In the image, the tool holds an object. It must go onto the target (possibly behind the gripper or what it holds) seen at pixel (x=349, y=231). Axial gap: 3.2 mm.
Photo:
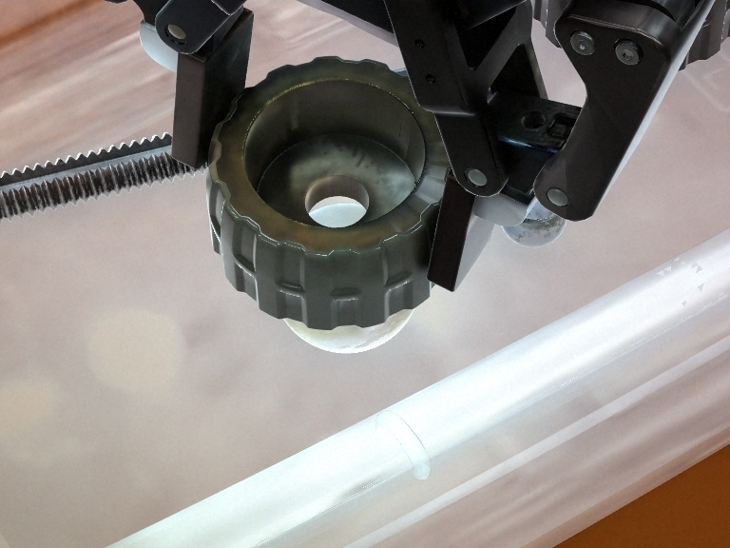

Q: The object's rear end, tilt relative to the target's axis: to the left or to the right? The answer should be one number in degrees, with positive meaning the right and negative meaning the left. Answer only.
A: -3

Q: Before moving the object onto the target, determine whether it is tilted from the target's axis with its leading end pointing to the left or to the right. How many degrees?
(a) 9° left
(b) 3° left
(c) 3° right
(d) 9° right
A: c

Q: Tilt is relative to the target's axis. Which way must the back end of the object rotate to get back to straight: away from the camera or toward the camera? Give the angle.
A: Away from the camera, 6°
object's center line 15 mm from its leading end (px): (336,188)
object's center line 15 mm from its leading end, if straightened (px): (340,183)
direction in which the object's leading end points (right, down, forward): [0.02, 0.54, 0.84]

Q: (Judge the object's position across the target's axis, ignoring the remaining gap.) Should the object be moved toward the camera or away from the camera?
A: away from the camera

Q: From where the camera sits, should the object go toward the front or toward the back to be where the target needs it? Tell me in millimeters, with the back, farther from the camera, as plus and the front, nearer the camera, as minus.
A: +0.7 mm
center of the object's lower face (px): (338,224)
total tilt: 7°
